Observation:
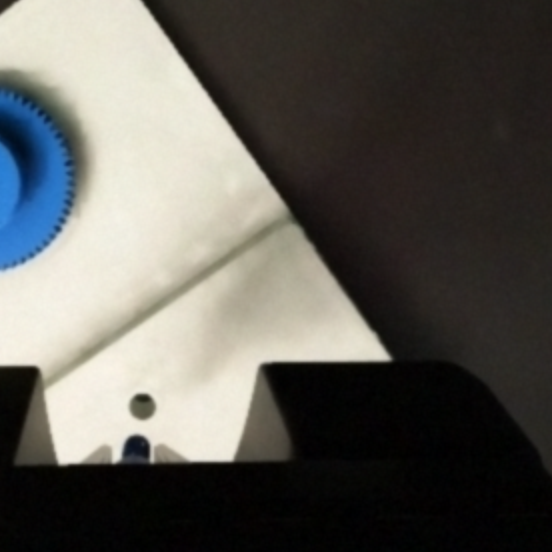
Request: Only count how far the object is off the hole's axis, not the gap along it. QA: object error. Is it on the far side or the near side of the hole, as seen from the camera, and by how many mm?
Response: Far side, 4.0 mm
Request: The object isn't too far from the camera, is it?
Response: Yes, it is.
